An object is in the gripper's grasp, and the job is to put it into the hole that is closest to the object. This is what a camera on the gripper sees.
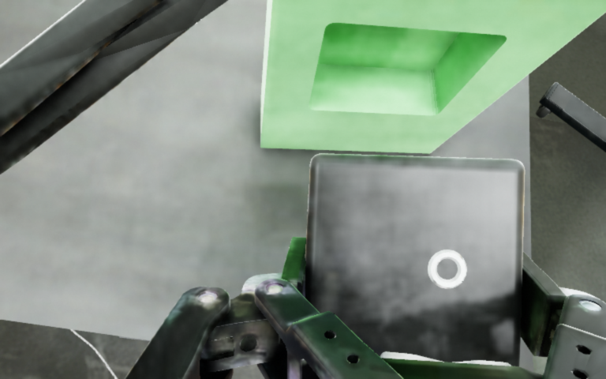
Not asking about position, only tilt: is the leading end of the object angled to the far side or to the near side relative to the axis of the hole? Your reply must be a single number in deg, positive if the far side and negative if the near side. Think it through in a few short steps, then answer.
If it were straight, the object would be seen about 72° from end-on
It's seen about 83° from end-on
Its tail end leans 83 - 72 = 11° to the far side, so its leading end points to the near side
Final answer: -11
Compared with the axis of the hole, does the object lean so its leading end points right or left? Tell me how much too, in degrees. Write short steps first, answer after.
Leading end at (403, 166)
50 mm back along its center line: (399, 283)
If it were straight, that would be at (413, 285)
The difference has a component of 13.3 px left
At about 2.5 px/mm, that's 13.3 / 2.5 = 5.3 mm
Its tail end leans asin(5.3 / 50) = 6° that way, so its leading end points right
Final answer: Right, 6 degrees
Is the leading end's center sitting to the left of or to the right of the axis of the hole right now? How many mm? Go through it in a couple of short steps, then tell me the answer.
Leading end at (403, 166), hole at (393, 78)
Gap along the axis ≈ 46.1 mm
Pushed straight in, it lands at (395, 71)
Its miss has a component of 2.5 px right
Scale that way ≈ 2.2 px/mm
Offset = 2.5 / 2.2 = 1.1 mm
Final answer: Right, 1.1 mm
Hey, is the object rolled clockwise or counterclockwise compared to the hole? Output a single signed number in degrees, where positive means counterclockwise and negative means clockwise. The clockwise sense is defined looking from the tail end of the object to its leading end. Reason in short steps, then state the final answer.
Across its leading end, its midline runs from (316, 163) to (492, 169)
Matched to the hole, that would run from (317, 161) to (483, 171)
So it's rolled about 11° counterclockwise
Final answer: 11
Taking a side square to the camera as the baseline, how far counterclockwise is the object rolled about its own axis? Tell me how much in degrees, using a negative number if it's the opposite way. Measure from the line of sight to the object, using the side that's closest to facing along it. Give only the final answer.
-10
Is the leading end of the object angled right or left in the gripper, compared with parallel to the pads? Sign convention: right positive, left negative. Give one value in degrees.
0
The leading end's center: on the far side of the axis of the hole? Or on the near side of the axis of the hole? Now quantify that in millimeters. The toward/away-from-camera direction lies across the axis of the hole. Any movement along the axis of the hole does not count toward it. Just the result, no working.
Near side, 6.1 mm
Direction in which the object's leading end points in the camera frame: [0.04, -1.00, 0.05]
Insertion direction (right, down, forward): [-0.01, -0.96, 0.26]
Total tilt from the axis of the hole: 13 degrees
